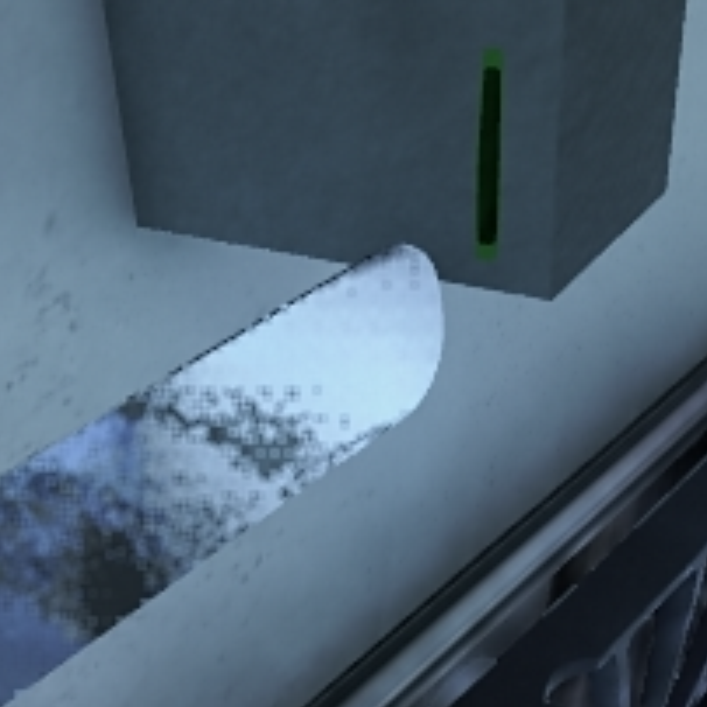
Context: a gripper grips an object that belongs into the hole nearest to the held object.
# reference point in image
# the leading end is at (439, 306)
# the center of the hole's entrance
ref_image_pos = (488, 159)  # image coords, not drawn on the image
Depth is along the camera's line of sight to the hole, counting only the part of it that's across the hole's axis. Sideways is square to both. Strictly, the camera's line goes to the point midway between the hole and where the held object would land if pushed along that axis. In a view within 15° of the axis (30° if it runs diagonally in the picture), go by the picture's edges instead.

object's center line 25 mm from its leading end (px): (336, 373)
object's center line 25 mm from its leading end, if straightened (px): (347, 387)
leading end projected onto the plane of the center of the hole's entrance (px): (511, 242)
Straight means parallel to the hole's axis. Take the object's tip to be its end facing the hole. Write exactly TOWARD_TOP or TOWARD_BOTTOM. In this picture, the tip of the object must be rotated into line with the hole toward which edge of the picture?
TOWARD_TOP
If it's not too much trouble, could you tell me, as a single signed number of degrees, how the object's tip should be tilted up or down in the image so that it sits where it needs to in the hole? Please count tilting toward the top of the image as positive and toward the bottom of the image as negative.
+6°
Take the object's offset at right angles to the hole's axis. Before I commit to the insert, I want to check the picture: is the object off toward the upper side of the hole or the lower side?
It's off toward the lower side in the picture.
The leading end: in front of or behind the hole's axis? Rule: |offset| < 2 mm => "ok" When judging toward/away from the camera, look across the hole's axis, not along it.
behind
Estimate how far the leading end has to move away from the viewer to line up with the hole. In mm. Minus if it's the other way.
-8
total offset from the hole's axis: 15 mm
